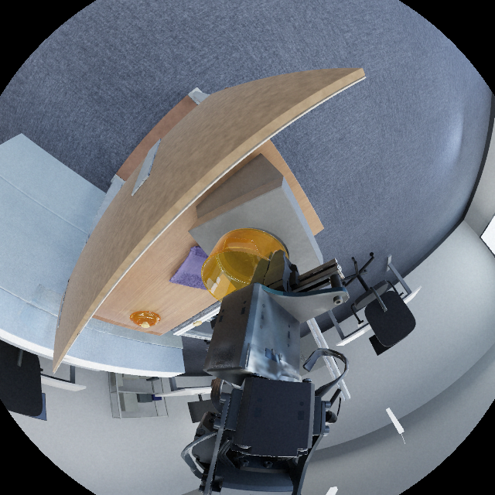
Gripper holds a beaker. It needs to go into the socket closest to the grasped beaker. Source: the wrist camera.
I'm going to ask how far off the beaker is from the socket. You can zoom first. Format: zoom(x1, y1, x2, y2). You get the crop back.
zoom(180, 150, 340, 310)
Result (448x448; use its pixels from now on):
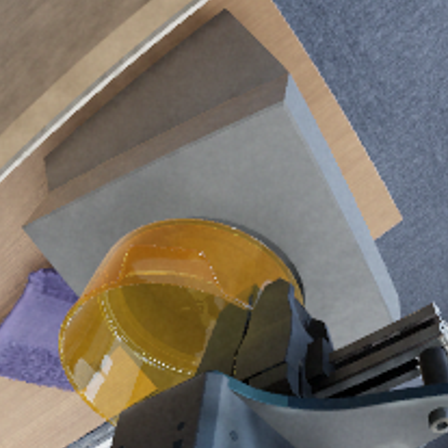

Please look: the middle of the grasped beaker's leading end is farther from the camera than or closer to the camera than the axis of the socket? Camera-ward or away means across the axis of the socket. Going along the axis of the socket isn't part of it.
Closer

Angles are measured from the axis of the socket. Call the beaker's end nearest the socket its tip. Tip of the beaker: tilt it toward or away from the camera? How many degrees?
Toward, 2°

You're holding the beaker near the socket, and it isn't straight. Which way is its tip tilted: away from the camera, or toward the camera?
away

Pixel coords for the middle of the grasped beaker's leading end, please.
(199, 305)

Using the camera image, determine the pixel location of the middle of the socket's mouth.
(210, 296)

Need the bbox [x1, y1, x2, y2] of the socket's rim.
[121, 217, 304, 360]

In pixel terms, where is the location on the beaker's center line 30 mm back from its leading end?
(181, 361)

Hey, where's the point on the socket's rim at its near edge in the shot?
(232, 222)

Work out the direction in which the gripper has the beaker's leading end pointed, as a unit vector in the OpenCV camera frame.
[0.21, -0.59, 0.78]

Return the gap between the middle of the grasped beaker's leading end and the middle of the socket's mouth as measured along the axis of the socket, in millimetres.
26.8 mm

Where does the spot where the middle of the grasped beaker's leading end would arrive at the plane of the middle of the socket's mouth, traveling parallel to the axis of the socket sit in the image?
(212, 263)

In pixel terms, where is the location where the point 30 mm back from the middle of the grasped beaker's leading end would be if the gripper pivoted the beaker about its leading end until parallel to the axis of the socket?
(181, 363)
